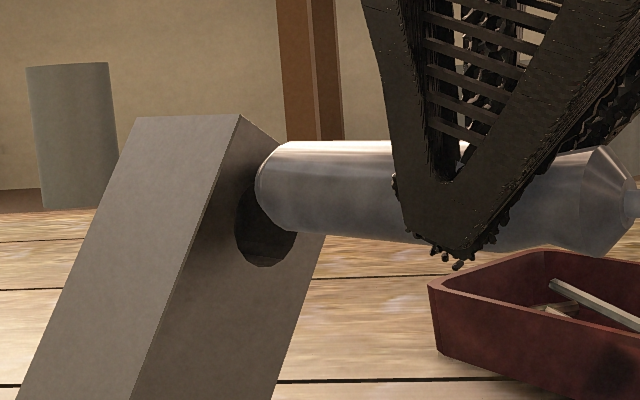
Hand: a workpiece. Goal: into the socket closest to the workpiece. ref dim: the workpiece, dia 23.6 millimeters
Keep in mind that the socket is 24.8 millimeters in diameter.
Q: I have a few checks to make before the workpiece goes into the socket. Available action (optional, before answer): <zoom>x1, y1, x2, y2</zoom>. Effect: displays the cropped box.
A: <zoom>110, 40, 430, 360</zoom>
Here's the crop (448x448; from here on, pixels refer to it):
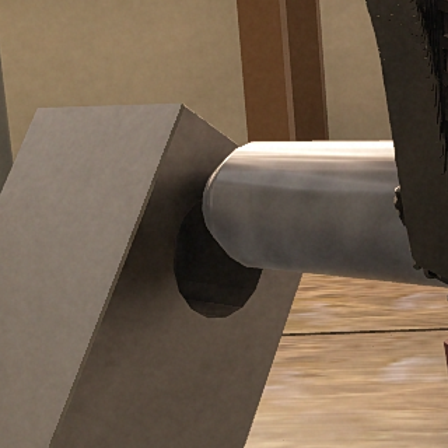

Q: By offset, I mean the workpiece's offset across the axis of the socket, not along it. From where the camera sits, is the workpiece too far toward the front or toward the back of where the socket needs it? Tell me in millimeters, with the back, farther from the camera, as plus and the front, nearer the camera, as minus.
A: -2.1 mm

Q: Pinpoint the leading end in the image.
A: (228, 203)

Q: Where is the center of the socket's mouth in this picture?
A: (220, 255)

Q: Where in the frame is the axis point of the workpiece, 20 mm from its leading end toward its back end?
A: (306, 207)

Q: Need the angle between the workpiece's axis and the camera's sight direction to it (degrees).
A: 45

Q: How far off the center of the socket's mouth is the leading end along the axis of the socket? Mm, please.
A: 3.0 mm

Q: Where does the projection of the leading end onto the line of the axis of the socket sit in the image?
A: (231, 256)

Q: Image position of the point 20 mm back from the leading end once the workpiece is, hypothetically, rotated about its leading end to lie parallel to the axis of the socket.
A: (305, 207)

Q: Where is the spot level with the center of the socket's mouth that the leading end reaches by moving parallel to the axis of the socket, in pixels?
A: (217, 202)
